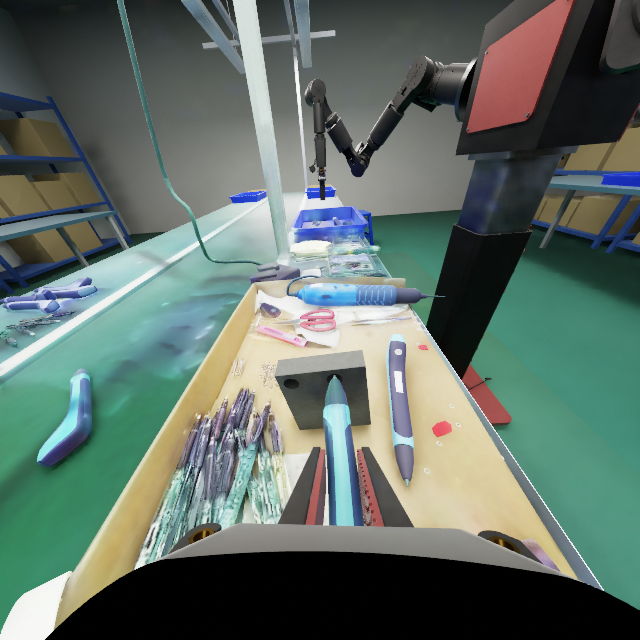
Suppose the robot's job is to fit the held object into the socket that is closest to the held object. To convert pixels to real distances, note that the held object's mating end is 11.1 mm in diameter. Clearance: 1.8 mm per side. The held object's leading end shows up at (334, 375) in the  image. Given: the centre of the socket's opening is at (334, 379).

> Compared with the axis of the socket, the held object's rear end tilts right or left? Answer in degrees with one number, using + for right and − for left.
0
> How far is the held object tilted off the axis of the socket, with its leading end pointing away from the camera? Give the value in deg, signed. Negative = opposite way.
-4
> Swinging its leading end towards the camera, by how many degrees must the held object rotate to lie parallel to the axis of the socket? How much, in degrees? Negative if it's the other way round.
-4
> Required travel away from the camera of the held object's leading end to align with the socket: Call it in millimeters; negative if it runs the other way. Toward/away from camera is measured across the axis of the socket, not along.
10
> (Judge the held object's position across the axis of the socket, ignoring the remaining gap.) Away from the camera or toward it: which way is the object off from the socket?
toward
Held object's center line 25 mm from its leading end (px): (335, 402)
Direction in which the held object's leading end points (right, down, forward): [0.02, -0.64, 0.77]
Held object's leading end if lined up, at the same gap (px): (334, 382)
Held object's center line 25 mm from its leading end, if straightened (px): (335, 401)
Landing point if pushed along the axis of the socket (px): (334, 372)
